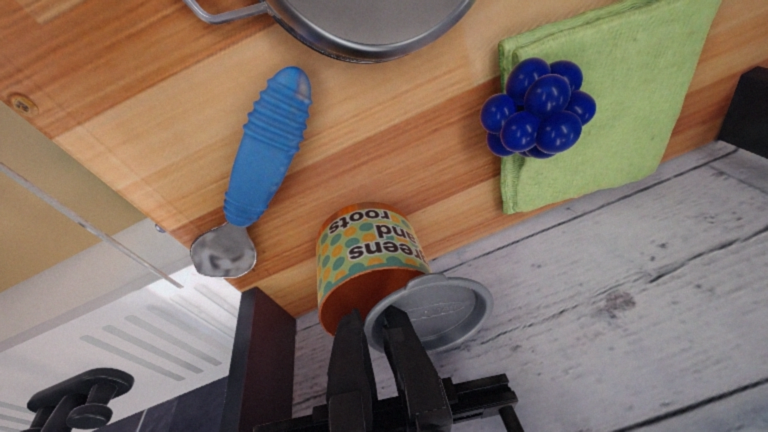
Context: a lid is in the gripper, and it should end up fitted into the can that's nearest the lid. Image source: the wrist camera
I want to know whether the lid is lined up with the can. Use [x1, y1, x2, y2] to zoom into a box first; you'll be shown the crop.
[260, 72, 620, 432]
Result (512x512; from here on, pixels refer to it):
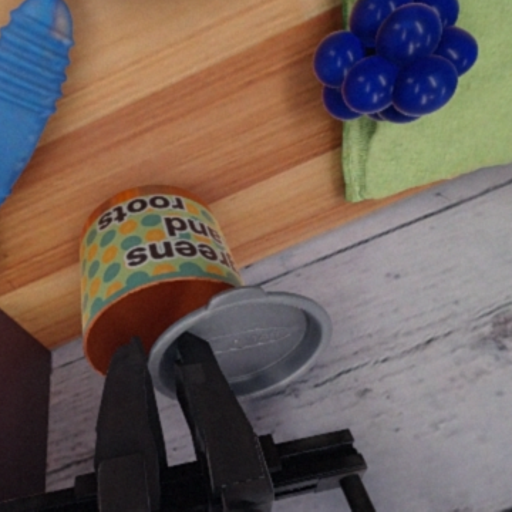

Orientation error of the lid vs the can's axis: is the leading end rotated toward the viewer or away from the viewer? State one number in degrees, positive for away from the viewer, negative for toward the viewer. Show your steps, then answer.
Leading end at (236, 340)
10 mm back along its center line: (244, 366)
If it were straight, that would be at (244, 365)
The difference has a component of 0.3 px away from the viewer
At about 1.53 px/mm, that's 0.3 / 1.53 = 0.2 mm
Its tail end leans asin(0.2 / 10) = 1° that way, so its leading end points toward the viewer
=> -1

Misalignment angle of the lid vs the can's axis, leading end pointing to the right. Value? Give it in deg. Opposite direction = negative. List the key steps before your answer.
Leading end at (236, 340)
10 mm back along its center line: (244, 366)
If it were straight, that would be at (244, 365)
The difference has a component of 0.7 px to the left
At about 2.95 px/mm, that's 0.7 / 2.95 = 0.2 mm
Its tail end leans asin(0.2 / 10) = 1° that way, so its leading end points to the right
=> 1
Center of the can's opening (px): (172, 338)
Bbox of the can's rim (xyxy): [86, 279, 253, 385]
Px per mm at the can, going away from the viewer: 1.6
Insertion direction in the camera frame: [-0.19, -0.60, 0.77]

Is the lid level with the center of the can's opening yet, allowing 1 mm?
No
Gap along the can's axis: 5.6 mm
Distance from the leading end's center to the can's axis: 22.0 mm
